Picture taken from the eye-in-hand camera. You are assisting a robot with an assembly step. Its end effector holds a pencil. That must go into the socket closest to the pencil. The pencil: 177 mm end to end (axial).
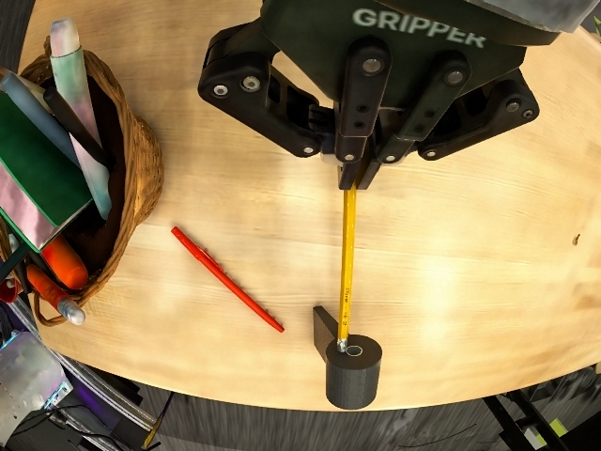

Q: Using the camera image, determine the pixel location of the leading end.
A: (342, 348)
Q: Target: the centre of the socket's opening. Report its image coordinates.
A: (354, 350)
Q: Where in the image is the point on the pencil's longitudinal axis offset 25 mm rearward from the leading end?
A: (343, 324)
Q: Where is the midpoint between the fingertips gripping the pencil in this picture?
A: (350, 176)
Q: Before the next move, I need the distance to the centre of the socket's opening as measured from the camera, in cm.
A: 23.8 cm
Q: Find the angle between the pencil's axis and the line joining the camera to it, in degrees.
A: 47°
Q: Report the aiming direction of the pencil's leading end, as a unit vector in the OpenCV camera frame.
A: [0.02, 0.95, 0.32]
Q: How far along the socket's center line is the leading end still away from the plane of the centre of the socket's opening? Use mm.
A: 1.8 mm
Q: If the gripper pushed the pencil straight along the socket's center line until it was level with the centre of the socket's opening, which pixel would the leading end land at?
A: (341, 350)
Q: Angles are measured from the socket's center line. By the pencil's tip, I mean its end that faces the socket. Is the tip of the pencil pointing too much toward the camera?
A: No
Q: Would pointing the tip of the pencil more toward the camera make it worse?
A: No
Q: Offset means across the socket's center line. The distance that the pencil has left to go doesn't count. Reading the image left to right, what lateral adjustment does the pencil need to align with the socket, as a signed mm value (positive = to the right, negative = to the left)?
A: +9.7 mm
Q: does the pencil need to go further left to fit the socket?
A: no
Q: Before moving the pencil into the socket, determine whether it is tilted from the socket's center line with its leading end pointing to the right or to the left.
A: left
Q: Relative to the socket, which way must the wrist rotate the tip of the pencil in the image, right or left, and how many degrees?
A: Right, 2 degrees
